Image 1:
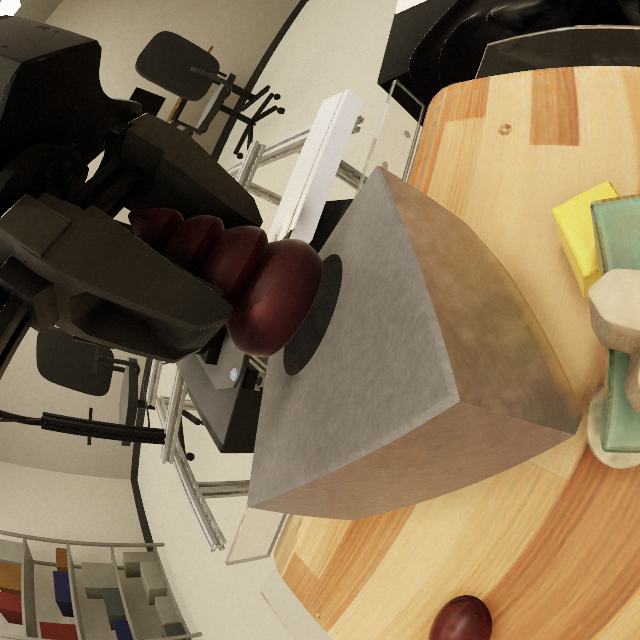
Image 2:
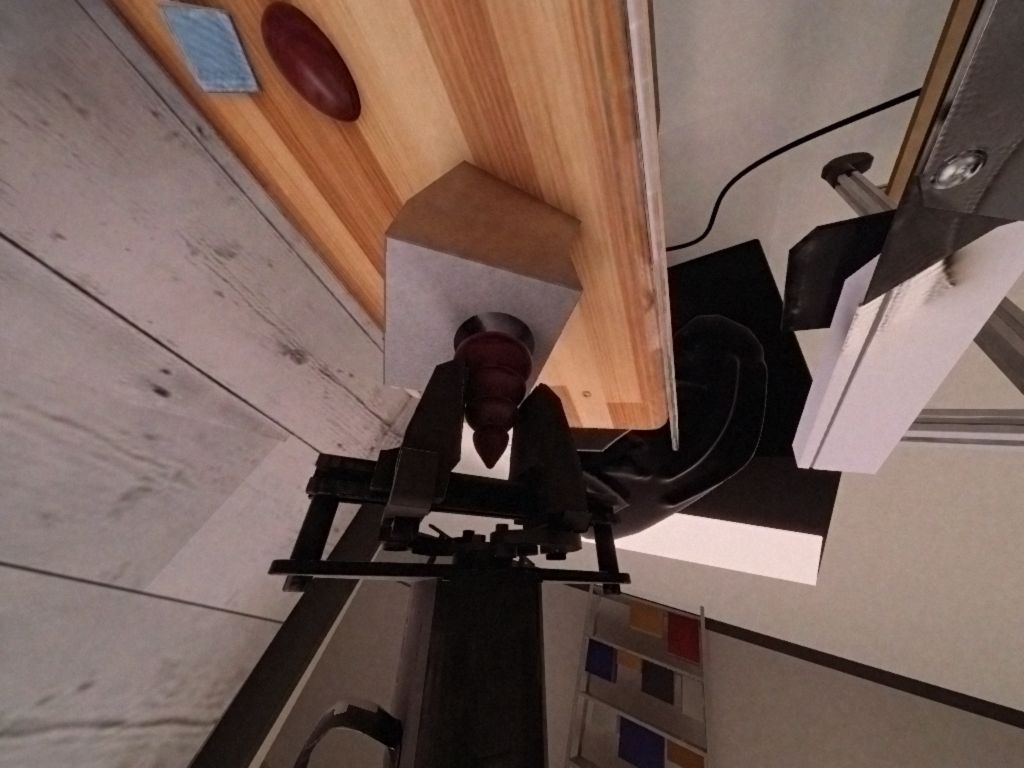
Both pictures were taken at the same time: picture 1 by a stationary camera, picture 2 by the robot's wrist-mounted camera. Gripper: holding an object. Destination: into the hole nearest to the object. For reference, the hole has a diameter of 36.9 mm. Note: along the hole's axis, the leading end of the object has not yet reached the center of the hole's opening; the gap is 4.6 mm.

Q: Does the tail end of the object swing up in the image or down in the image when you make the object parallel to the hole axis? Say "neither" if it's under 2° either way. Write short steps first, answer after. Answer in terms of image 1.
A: Leading end at [294, 308]
50 mm back along its center line: [136, 218]
If it were straight, that would be at [129, 243]
The difference has a component of 26.0 px up in the image
At about 3.81 px/mm, that's 26.0 / 3.81 = 6.8 mm
Its tail end leans asin(6.8 / 50) = 8° that way, so its leading end points down in the image
Final answer: Down
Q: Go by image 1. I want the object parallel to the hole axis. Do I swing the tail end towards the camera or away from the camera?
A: Away
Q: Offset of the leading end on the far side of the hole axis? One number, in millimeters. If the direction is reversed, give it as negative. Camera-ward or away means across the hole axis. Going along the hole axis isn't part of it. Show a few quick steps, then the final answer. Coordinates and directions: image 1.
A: Image 1: leading end at [294, 308], hole at [309, 313]
Image 2: leading end at [493, 353], hole at [494, 346]
Let g be the gap along the axis, d the offset away from image 1's camera, and s the offset downward in image 1
s ≈ 0.4 mm
In image 1 it looks 4.4 mm out along the axis: 0.96 g + 0.28 d = 4.4
In image 2 it looks -0.4 mm across the axis (right is positive): 0.88 d - 0.47 s = -0.4
Solving: g = 4.7 mm, d = -0.2 mm
Final answer: -0.2
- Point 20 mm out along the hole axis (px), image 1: [243, 287]
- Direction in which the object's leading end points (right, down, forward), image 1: [0.80, 0.46, 0.39]
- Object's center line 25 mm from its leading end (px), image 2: [491, 400]
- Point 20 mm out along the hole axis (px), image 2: [494, 377]
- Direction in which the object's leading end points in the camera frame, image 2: [-0.01, -0.82, 0.57]
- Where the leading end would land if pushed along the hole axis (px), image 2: [493, 346]
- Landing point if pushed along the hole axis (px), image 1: [309, 314]
